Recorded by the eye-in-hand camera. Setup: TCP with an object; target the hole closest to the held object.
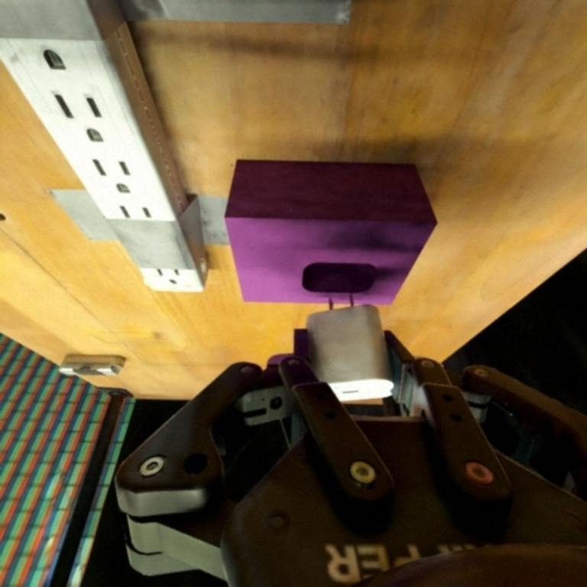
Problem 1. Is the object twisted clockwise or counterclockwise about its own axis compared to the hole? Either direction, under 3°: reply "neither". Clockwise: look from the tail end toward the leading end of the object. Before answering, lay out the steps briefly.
Across its leading end, its midline runs from [329, 299] to [352, 295]
Matched to the hole, that would run from [329, 297] to [352, 298]
So it's rolled about 20° counterclockwise
So: counterclockwise
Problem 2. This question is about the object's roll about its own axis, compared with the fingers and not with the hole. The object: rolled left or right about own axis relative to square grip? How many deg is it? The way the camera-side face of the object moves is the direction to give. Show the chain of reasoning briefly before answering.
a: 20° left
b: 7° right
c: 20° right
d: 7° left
Across its leading end, its midline runs from [329, 299] to [352, 295]
Square in the fingers, that would run from [329, 297] to [352, 298]
So it's rolled about 20° left
So: a
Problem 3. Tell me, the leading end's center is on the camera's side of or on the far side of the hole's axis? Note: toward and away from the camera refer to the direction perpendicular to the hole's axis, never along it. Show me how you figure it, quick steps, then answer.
Leading end at [340, 297], hole at [338, 278]
Gap along the axis ≈ 12.2 mm
Pushed straight in, it lands at [339, 281]
Its miss has a component of 3.0 px away from the camera
Scale that way ≈ 0.93 px/mm
Offset = 3.0 / 0.93 = 3.2 mm
So: far side
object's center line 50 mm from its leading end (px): [348, 377]
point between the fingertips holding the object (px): [340, 344]
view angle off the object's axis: 55°
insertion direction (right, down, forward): [0.01, -0.83, 0.56]
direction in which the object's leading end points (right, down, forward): [0.02, -0.81, 0.59]
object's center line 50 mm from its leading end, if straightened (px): [348, 378]
